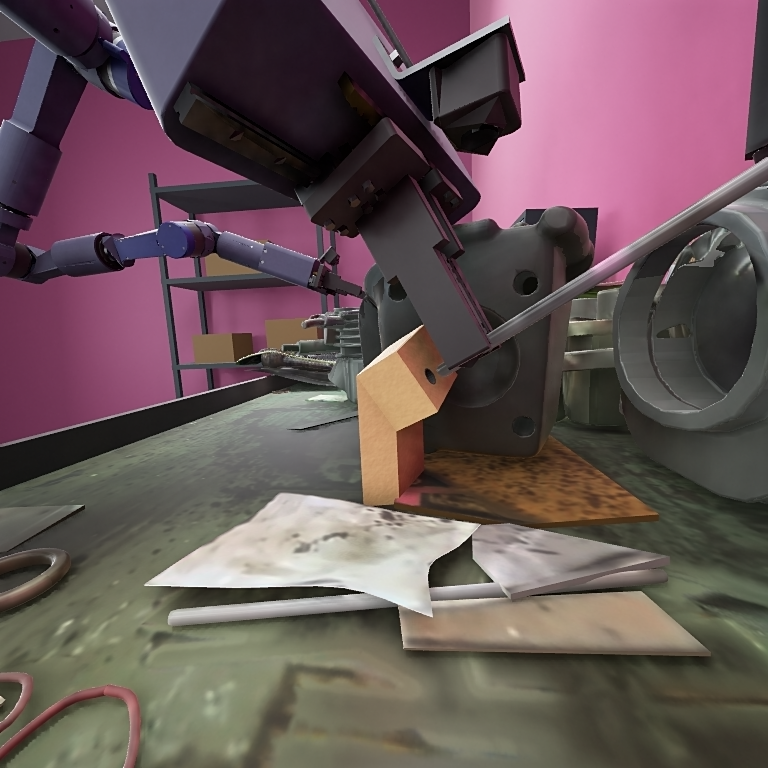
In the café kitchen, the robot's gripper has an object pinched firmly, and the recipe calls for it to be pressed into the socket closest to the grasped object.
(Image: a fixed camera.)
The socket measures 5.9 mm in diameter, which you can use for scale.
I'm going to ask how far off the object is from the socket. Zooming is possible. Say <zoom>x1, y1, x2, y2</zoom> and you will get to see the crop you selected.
<zoom>380, 310, 480, 410</zoom>
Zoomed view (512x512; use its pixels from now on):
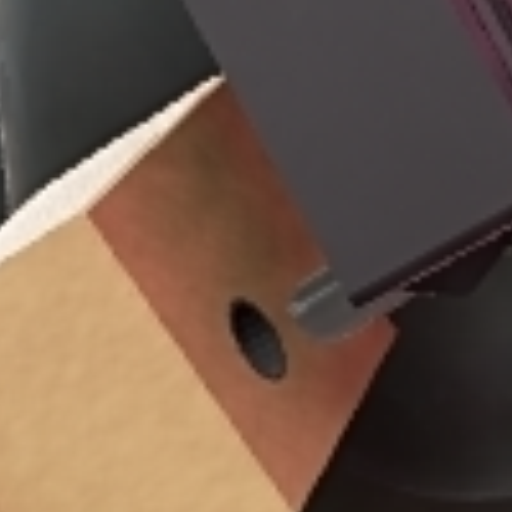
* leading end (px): (308, 319)
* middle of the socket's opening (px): (257, 339)
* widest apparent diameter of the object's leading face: 70 px
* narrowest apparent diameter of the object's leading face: 29 px
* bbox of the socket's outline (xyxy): [232, 303, 281, 375]
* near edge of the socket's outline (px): (241, 348)
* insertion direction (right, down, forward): [-0.73, 0.42, 0.54]
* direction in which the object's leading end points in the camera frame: [-0.70, 0.47, 0.53]
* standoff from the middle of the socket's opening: 4.5 mm
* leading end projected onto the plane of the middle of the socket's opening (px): (258, 345)
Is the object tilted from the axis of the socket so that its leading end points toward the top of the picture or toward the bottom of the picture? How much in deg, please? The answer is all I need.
3 degrees down
